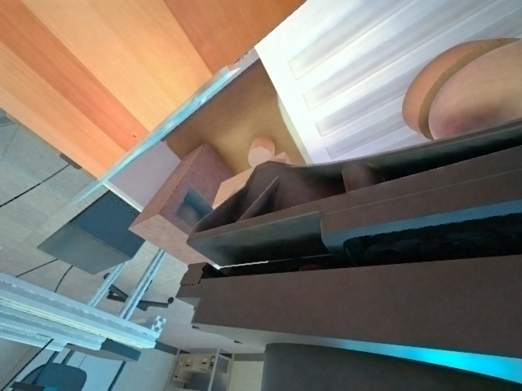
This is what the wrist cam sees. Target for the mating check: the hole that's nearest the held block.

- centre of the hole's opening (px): (196,211)
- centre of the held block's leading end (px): (227,205)
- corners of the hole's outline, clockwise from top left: (190,187), (213,208), (202,236), (174,214)
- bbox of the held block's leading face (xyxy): [211, 182, 240, 229]
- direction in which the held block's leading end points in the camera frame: [-0.85, 0.35, 0.38]
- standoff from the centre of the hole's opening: 32.0 mm
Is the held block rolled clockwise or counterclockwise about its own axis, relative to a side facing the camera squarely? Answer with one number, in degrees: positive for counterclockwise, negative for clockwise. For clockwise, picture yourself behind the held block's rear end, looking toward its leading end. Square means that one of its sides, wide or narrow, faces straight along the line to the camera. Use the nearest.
34
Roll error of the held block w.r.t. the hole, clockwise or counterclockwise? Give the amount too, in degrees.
0°
